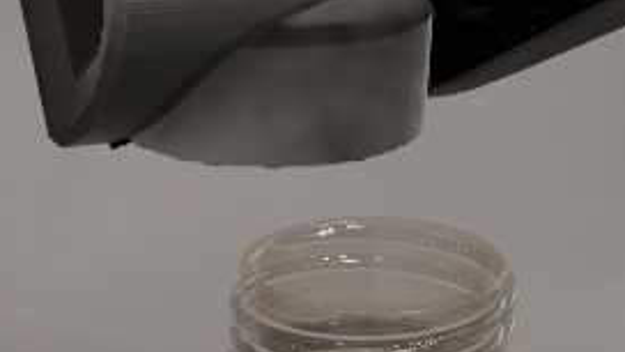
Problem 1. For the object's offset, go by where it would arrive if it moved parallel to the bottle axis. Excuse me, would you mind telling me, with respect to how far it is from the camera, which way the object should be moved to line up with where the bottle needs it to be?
Nearer the camera
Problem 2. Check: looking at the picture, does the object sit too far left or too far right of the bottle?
Too far left
